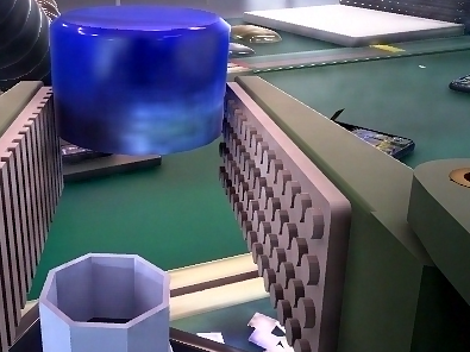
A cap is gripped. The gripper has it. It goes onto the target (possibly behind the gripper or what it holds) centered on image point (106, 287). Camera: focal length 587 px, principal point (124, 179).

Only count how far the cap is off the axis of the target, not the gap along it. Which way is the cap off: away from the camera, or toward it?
away

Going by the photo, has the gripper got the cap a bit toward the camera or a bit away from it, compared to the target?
A bit away from the camera, 9.5 mm.

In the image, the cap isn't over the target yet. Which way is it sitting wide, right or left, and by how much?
Right, 7.2 mm

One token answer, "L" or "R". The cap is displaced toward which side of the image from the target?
R
